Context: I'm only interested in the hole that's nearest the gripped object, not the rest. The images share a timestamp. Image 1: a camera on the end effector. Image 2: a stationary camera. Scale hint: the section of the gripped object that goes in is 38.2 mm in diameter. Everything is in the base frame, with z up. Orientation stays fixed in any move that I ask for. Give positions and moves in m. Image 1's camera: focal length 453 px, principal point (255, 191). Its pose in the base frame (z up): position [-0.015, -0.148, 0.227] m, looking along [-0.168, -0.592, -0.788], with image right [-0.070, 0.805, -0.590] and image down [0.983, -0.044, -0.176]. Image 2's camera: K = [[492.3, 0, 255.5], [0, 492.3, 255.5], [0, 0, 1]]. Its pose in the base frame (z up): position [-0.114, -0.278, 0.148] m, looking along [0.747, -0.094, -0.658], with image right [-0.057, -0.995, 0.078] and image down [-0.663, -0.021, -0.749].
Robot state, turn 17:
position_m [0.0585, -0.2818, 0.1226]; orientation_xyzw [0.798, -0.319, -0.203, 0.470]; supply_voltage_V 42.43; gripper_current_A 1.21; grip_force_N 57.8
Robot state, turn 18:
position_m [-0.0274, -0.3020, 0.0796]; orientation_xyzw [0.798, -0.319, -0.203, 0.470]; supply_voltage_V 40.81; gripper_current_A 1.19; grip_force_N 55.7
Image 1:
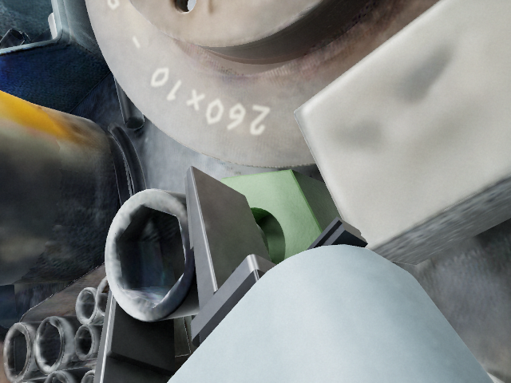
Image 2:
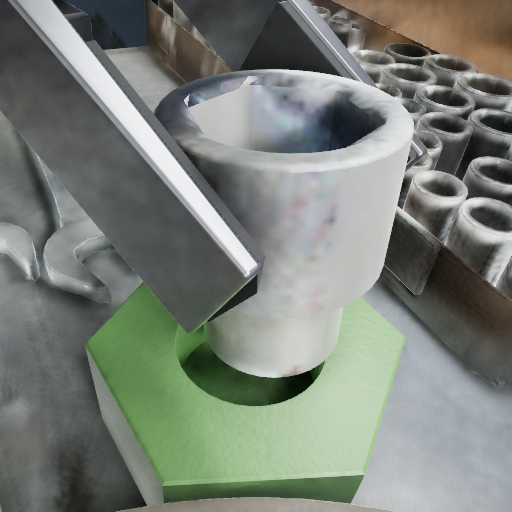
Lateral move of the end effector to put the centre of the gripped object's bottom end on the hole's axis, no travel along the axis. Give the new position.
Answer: [-0.0303, -0.2963, 0.0796]
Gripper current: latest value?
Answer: 1.19 A
